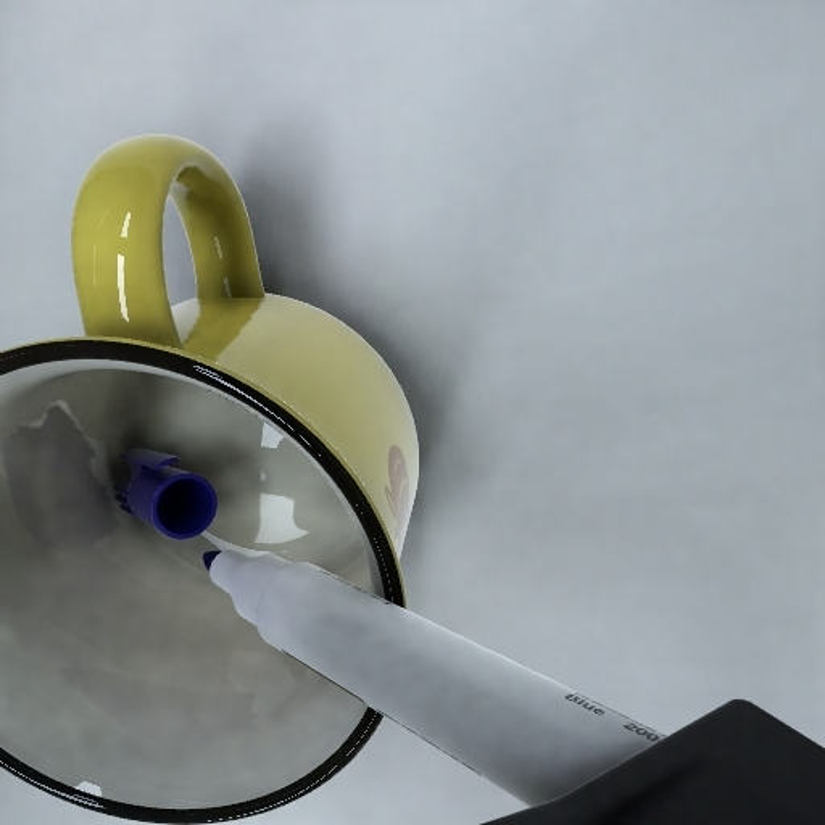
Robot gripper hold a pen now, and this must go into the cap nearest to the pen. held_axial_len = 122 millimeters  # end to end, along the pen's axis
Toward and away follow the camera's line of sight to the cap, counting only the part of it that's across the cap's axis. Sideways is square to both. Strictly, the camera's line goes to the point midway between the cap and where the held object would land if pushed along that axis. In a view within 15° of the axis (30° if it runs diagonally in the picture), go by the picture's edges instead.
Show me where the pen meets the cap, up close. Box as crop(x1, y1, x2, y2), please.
crop(50, 430, 320, 700)
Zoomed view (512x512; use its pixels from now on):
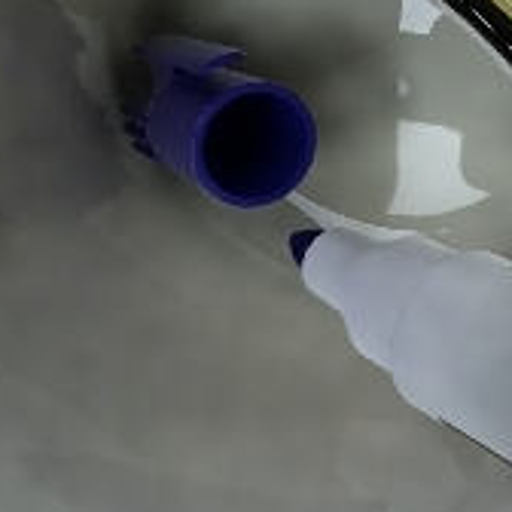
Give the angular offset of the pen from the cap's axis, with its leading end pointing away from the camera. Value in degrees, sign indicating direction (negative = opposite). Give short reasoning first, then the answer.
If it were straight, the pen would be seen about 23° from end-on
It's seen about 37° from end-on
Its tail end leans 37 - 23 = 14° away from the camera, so its leading end points toward the camera
Answer: -14
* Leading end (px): (294, 239)
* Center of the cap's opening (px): (256, 144)
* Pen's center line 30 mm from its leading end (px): (467, 335)
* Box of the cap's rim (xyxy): [202, 92, 307, 197]
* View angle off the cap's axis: 20 degrees
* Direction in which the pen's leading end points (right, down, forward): [-0.73, -0.16, 0.66]
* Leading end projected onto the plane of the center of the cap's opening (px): (223, 196)
